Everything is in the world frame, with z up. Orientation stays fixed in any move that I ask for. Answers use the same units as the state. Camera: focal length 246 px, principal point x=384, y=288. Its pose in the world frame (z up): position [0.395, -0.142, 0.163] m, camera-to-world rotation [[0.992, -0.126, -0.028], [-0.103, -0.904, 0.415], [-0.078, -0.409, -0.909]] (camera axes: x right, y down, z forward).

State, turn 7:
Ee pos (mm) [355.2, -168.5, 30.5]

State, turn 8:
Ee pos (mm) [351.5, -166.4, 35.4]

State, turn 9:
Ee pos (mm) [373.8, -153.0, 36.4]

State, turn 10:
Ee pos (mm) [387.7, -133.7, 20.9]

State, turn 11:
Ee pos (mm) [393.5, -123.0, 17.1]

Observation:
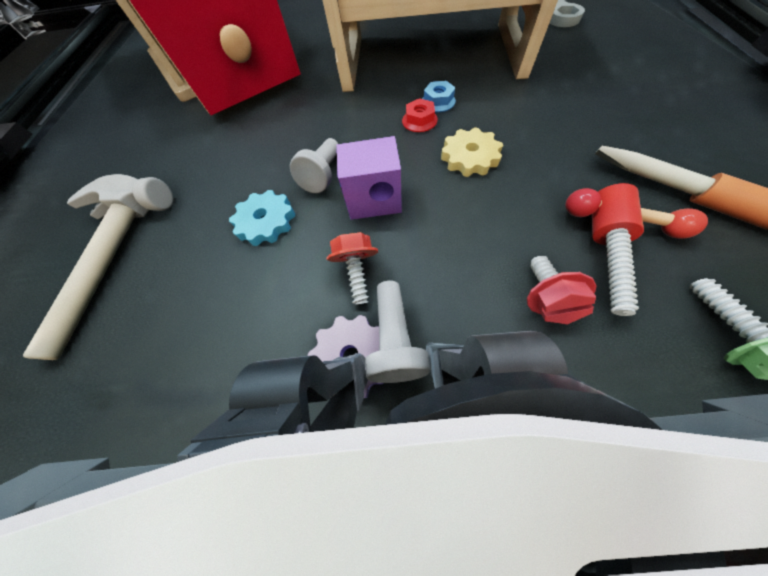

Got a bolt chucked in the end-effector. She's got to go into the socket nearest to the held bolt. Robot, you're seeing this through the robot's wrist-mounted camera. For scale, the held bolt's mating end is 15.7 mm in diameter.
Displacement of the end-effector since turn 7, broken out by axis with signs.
[38.3, 45.5, -13.4]
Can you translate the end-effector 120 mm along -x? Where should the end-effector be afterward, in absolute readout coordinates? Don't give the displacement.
[273.5, -123.0, 17.1]
